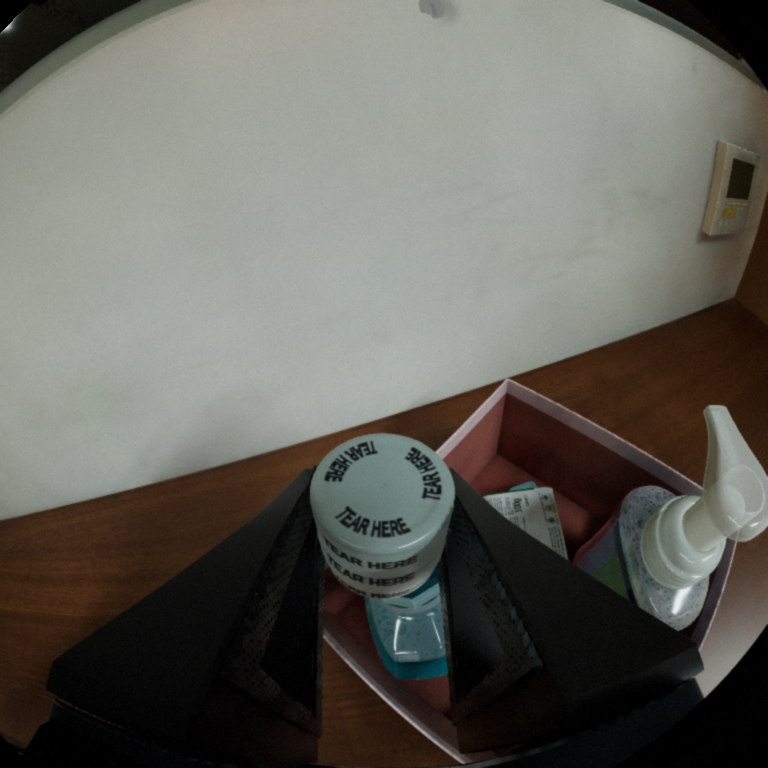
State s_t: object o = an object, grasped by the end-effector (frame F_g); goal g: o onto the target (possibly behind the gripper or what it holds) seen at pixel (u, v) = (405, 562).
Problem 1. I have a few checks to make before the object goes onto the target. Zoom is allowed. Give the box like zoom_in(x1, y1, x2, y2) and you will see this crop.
zoom_in(280, 420, 470, 610)
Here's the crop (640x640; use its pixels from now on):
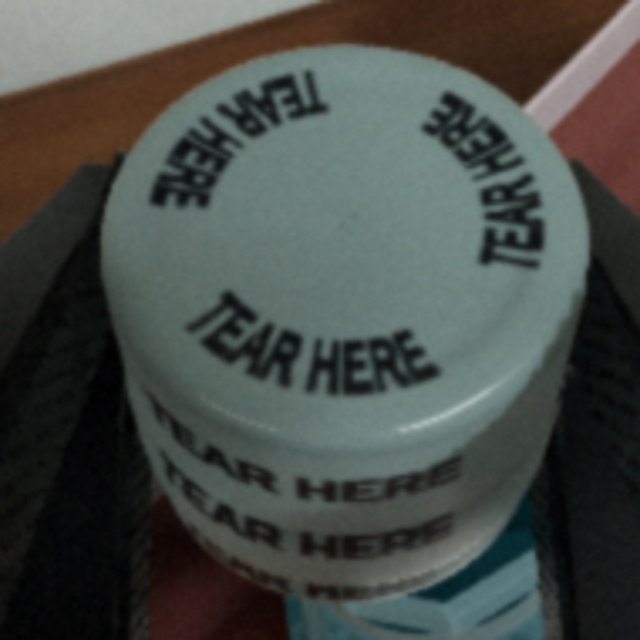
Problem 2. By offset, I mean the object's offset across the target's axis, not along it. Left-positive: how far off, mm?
4.6 mm
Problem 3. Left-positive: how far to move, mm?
-4.6 mm
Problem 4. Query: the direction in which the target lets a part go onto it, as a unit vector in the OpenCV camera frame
[0.14, 0.70, 0.70]
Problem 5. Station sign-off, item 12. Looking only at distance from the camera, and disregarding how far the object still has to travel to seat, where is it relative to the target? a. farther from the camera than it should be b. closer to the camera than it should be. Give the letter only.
a
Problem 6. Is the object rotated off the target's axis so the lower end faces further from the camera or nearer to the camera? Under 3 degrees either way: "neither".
neither
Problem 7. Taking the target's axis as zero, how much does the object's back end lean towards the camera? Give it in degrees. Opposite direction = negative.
-2
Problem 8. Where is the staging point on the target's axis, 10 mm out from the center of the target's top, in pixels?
[413, 448]
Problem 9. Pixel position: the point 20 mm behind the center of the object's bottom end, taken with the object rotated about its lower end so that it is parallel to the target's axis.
[303, 339]
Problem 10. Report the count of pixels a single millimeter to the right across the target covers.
11.1
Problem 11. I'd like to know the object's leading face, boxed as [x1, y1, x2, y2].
[157, 272, 534, 606]
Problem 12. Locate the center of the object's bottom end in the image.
[345, 429]
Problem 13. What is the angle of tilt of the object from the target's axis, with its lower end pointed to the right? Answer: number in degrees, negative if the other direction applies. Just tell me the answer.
-10
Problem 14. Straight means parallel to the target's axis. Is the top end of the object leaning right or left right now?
Right
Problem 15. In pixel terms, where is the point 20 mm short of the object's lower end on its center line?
[345, 315]
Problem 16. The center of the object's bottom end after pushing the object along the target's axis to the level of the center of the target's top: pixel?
[362, 464]
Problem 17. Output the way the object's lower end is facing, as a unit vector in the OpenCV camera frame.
[0.00, 0.77, 0.64]
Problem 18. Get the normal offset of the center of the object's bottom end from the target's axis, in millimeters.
5.9
